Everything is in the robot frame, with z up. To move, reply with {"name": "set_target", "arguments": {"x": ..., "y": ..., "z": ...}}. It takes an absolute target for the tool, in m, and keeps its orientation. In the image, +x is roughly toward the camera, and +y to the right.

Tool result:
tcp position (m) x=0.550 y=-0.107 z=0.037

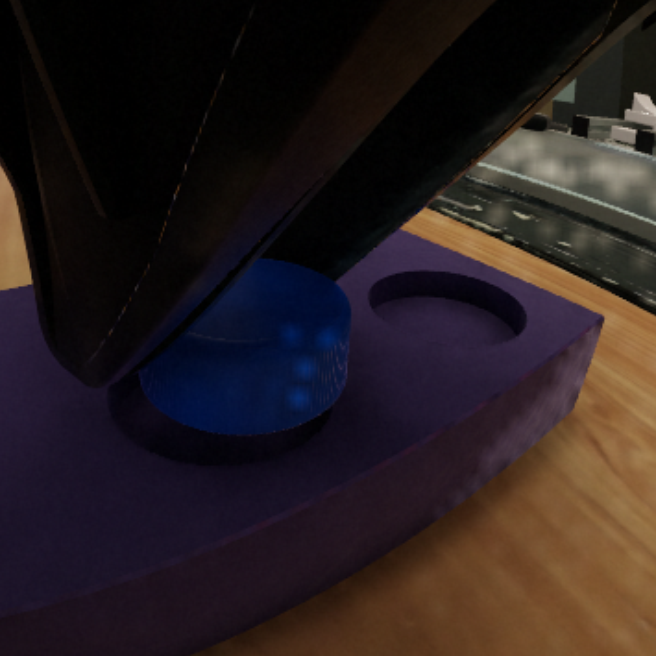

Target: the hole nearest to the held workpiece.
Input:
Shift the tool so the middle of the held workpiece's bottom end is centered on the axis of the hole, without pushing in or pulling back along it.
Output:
{"name": "set_target", "arguments": {"x": 0.546, "y": -0.110, "z": 0.037}}
